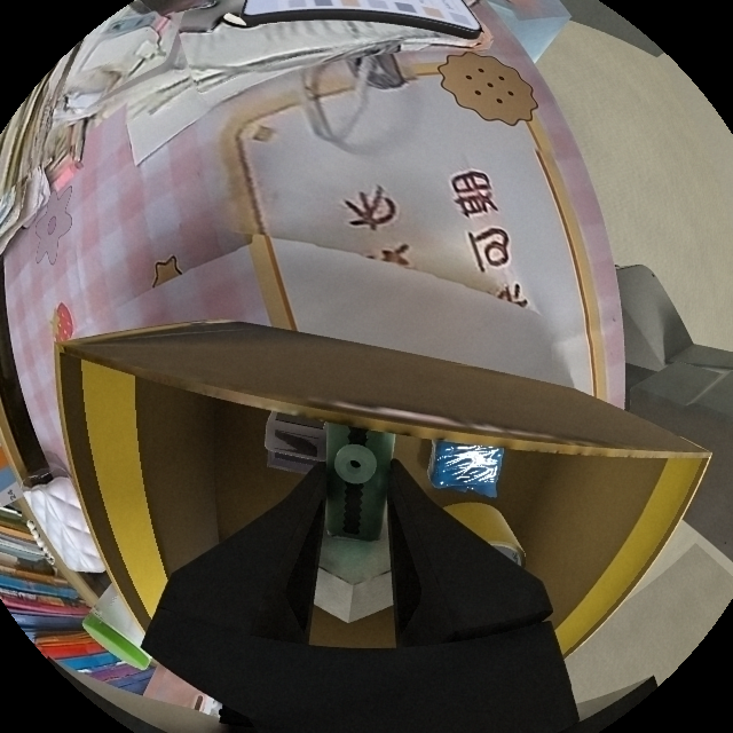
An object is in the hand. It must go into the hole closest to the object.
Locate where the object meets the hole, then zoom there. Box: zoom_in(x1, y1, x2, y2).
zoom_in(260, 420, 430, 590)
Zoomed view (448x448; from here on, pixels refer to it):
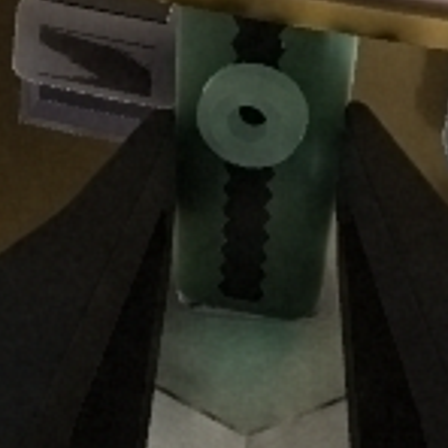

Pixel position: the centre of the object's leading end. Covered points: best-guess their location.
(248, 295)

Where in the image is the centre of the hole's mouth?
(252, 286)

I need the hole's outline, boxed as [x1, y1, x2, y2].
[177, 254, 325, 318]

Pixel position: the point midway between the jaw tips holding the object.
(257, 136)

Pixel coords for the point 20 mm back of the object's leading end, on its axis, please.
(256, 202)

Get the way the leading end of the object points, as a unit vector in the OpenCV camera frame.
[-0.08, 0.98, 0.18]

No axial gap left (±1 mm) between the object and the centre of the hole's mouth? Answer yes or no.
yes

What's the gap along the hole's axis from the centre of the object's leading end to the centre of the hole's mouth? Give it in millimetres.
0.3 mm

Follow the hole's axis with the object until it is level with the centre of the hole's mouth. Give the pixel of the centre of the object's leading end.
(248, 296)

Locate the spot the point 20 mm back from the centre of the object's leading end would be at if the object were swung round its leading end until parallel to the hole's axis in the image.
(258, 203)

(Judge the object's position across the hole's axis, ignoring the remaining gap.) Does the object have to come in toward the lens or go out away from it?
out

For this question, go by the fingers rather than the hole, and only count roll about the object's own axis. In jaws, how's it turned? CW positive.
+11°

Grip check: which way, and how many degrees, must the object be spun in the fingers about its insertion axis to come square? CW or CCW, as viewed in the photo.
CCW 11°

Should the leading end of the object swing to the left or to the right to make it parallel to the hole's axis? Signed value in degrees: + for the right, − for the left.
-1

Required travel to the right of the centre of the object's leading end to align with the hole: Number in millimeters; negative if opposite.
0.4

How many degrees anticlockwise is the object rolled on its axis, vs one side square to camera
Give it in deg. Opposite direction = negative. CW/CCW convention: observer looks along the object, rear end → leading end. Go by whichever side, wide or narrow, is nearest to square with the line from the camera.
-10

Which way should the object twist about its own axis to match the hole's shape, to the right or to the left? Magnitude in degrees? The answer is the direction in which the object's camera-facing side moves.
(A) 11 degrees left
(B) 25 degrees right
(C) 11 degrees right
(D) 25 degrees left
C

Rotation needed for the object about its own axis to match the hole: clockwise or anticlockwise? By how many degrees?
11 degrees anticlockwise
